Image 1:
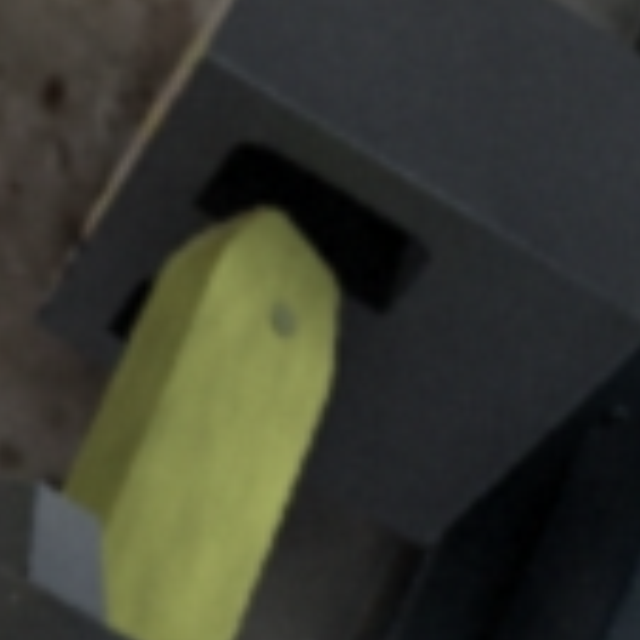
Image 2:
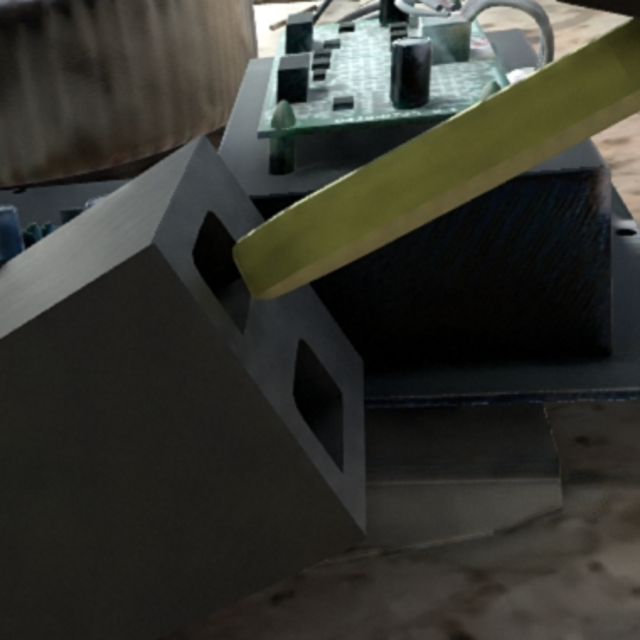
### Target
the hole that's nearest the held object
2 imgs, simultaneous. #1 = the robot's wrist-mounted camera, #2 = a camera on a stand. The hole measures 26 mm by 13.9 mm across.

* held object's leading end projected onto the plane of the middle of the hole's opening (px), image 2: (233, 284)
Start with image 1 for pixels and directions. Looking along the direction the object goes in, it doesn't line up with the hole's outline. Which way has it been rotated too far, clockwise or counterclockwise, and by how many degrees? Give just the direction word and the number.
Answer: clockwise 25
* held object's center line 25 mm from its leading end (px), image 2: (400, 194)
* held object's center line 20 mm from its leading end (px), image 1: (228, 375)
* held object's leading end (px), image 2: (249, 274)
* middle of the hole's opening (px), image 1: (315, 227)
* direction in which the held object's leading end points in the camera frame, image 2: [-0.81, 0.46, 0.35]
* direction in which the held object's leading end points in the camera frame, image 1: [0.29, -0.57, 0.77]
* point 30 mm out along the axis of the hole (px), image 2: (398, 161)
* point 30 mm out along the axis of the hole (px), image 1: (240, 413)
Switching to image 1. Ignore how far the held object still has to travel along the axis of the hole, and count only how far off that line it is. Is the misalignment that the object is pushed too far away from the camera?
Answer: Yes
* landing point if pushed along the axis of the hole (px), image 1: (289, 232)
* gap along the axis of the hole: 3 mm
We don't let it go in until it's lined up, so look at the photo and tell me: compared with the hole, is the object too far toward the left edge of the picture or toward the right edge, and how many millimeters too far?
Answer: Toward the left edge, 2 mm
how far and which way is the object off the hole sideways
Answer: 2 mm left
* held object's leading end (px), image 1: (282, 248)
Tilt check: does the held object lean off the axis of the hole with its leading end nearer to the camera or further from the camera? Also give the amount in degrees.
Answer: 3° nearer
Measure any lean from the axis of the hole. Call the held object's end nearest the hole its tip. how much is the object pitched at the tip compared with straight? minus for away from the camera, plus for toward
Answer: +3°
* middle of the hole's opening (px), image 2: (224, 265)
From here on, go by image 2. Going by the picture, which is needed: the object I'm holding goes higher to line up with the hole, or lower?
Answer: higher
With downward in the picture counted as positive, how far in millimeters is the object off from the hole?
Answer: +3 mm
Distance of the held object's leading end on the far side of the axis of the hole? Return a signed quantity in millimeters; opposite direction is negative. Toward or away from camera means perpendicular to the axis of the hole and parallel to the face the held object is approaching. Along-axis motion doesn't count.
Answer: -1
